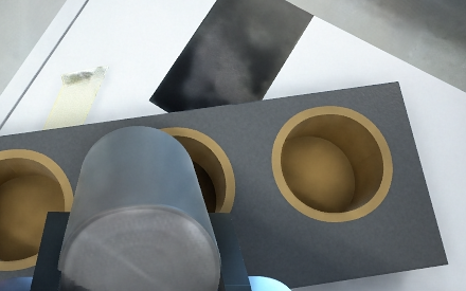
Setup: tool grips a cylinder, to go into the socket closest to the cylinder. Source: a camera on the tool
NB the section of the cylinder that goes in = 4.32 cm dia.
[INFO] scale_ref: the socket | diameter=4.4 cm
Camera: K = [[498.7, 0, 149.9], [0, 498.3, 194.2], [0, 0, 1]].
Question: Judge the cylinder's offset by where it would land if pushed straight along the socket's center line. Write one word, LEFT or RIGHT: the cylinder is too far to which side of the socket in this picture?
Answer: LEFT
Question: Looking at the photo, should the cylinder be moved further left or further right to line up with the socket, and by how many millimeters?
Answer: Further right, 15 mm
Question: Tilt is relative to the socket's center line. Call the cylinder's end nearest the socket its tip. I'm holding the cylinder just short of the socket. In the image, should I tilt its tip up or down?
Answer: Down
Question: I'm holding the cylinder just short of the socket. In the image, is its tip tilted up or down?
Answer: Up
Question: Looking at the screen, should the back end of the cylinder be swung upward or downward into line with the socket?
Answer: upward
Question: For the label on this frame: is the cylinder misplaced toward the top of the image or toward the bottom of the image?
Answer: Bottom
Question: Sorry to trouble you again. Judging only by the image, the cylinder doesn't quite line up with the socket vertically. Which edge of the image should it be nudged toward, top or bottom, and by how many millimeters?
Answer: Top, 3 mm
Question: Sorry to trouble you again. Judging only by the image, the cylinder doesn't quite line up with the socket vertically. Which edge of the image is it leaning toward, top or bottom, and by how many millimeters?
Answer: Bottom, 3 mm
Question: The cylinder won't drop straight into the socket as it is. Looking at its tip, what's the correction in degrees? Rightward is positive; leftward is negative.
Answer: +1.5°
